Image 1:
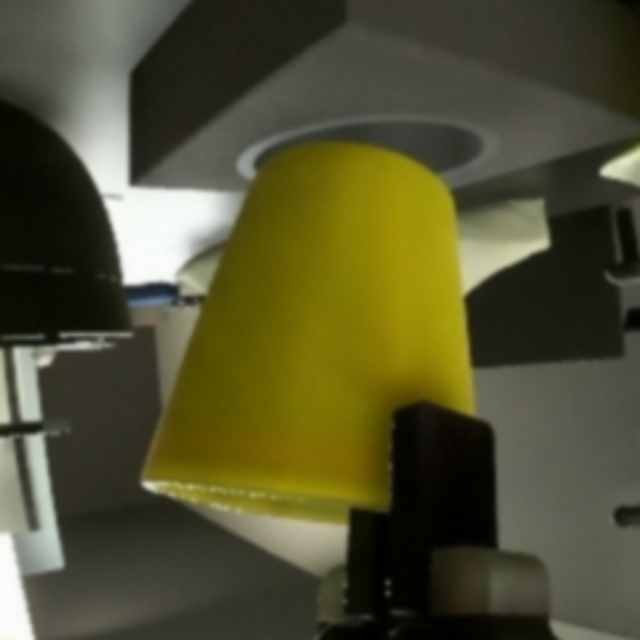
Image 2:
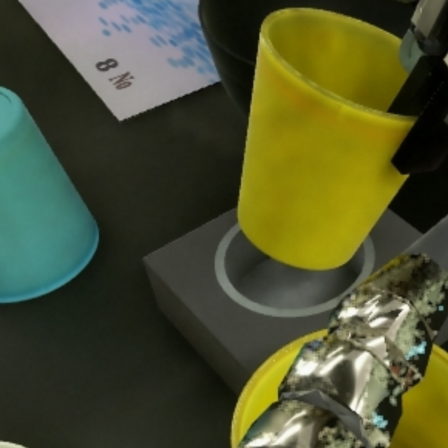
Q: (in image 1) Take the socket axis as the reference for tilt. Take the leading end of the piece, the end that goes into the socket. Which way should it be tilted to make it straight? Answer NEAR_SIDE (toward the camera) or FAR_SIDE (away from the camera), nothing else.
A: NEAR_SIDE
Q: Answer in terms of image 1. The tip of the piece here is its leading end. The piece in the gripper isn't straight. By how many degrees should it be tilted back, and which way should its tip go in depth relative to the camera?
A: 20°, tip toward the camera
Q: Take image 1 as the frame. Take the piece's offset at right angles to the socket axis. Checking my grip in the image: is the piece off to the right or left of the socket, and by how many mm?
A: Left, 5.4 mm
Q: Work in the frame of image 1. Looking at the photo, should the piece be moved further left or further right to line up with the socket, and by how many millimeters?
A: Further right, 5.4 mm
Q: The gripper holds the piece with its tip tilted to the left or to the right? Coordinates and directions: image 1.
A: The tip is tilted to the right.
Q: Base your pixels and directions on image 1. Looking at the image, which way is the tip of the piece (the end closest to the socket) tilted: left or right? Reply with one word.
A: right
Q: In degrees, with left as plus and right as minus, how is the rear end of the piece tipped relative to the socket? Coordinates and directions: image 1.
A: +11°
